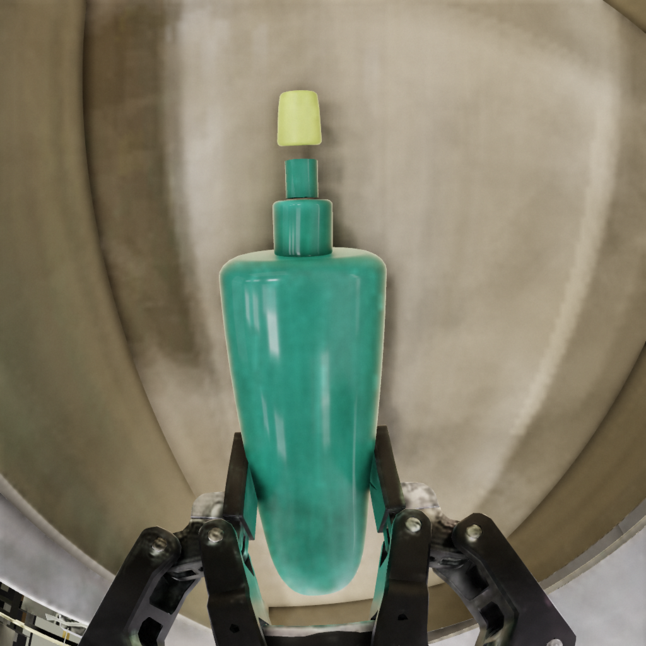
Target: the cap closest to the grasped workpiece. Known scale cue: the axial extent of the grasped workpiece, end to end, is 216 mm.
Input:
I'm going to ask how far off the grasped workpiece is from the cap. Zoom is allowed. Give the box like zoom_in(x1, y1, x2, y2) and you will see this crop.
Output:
zoom_in(230, 120, 350, 240)
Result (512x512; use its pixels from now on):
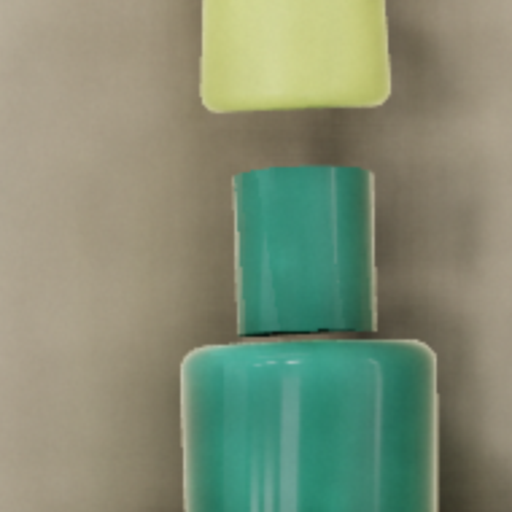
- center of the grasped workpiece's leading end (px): (302, 175)
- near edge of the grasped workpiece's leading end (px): (302, 165)
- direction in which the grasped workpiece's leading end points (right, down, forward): [-0.02, -0.94, -0.35]
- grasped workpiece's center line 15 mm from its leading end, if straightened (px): (309, 403)
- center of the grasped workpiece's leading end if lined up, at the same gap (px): (298, 173)
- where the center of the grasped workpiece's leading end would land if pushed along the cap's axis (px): (301, 107)
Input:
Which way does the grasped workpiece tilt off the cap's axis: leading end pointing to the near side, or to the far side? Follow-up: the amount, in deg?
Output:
far side, 11°
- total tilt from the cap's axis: 11°
